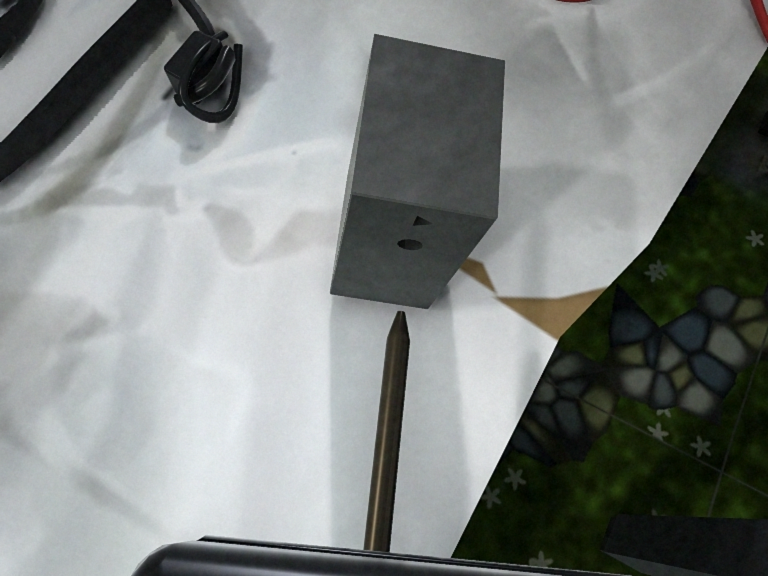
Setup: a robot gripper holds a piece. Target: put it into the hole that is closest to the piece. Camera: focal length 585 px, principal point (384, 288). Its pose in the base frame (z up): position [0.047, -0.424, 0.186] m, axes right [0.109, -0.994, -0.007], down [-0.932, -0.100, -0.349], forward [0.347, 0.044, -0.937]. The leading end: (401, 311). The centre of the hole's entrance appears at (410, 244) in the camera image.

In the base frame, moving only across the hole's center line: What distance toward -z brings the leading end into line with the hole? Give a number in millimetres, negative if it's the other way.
2.2

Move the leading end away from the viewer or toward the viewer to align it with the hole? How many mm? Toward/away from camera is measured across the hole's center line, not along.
Away, 2.2 mm

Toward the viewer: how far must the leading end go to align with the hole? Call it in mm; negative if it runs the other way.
-2.2

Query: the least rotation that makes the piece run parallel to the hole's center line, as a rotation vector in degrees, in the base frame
[0, 3, 0]

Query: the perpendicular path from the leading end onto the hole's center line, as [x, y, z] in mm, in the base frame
[0.0, -0.5, -2.2]

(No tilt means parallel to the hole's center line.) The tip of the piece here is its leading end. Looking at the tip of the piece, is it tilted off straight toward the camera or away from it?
Toward

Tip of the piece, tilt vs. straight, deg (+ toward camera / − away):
2.8°

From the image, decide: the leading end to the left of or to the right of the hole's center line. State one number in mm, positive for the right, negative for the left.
-0.5

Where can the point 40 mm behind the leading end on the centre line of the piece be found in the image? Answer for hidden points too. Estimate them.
(383, 486)

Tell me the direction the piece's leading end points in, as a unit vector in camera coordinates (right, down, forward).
[0.11, -0.95, 0.30]

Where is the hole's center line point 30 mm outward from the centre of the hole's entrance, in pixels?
(398, 359)

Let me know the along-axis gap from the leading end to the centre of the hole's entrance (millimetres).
18.9 mm

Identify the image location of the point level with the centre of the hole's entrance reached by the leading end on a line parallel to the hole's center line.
(408, 241)

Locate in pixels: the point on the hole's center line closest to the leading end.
(402, 314)
